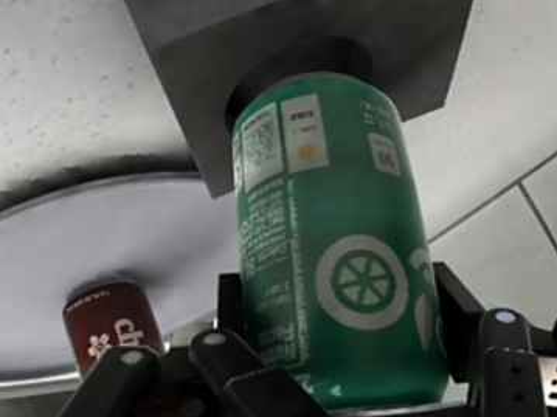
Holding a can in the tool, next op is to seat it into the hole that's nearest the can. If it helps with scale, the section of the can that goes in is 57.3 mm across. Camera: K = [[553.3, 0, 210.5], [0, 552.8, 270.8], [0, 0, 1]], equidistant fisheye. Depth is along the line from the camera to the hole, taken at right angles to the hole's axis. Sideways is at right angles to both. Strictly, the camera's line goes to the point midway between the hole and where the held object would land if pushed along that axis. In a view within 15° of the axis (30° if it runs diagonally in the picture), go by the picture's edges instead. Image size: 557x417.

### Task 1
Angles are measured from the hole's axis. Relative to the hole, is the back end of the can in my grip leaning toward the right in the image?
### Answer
No

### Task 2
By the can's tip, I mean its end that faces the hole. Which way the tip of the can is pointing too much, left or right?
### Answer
It points too much to the right.

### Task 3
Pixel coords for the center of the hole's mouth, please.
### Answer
(300, 96)

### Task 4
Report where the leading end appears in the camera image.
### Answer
(313, 115)

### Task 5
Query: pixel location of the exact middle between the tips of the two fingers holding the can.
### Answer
(330, 290)

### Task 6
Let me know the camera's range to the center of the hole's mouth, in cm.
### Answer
20.0 cm

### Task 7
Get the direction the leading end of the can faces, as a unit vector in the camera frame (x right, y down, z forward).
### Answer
[-0.03, -0.93, 0.37]

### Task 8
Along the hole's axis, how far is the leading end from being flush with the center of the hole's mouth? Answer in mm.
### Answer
9.5 mm

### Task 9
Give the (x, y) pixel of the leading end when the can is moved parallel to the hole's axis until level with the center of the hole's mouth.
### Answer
(302, 95)
